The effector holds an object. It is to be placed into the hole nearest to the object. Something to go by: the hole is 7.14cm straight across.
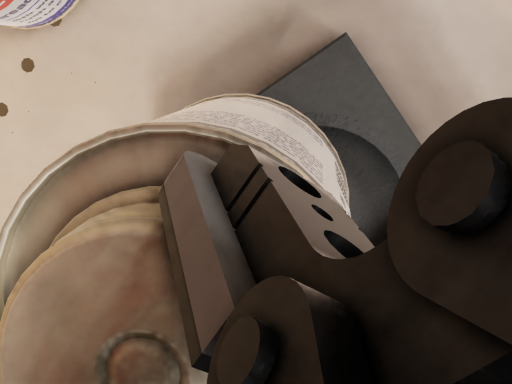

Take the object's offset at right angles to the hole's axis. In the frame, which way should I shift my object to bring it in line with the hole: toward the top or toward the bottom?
bottom

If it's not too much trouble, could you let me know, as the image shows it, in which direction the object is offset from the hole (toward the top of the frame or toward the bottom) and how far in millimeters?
Toward the top of the frame, 19.5 mm

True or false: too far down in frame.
False

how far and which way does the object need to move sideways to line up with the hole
23.7 mm right

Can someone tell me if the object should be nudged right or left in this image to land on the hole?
It should be nudged right.

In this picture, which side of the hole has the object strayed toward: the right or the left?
It has strayed toward the left.
